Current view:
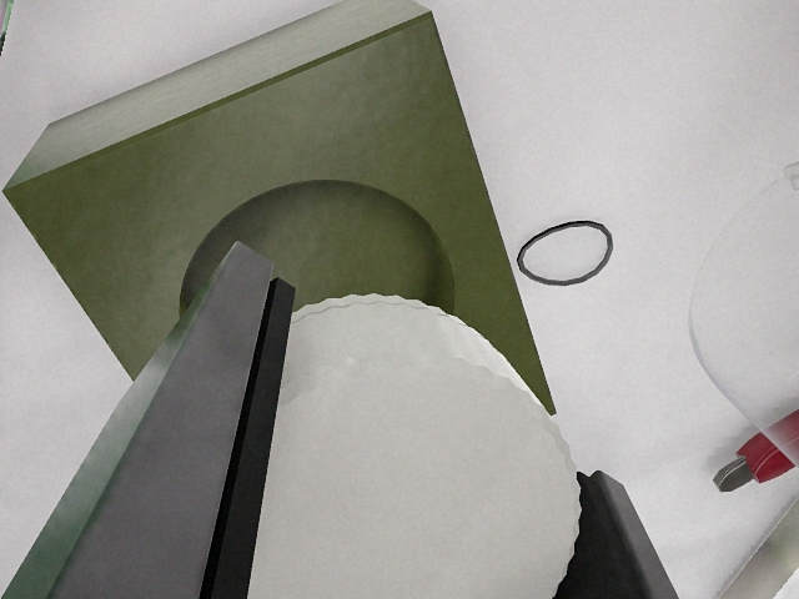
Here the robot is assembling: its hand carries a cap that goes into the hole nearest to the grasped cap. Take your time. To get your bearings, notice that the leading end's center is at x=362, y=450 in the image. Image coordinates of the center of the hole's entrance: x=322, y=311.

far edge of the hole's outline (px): x=351, y=417
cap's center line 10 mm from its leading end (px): x=377, y=497
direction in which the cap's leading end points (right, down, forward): [-0.19, -0.30, 0.93]
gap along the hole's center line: 33.6 mm
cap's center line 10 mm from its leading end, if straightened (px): x=379, y=511
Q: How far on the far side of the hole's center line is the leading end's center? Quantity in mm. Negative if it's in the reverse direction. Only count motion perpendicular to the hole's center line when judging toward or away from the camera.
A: 0.2
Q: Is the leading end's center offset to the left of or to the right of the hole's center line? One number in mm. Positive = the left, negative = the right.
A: -0.3
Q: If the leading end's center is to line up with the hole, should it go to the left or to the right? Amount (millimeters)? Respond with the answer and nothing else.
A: 0.3 mm left
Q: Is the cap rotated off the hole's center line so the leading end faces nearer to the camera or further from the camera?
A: further
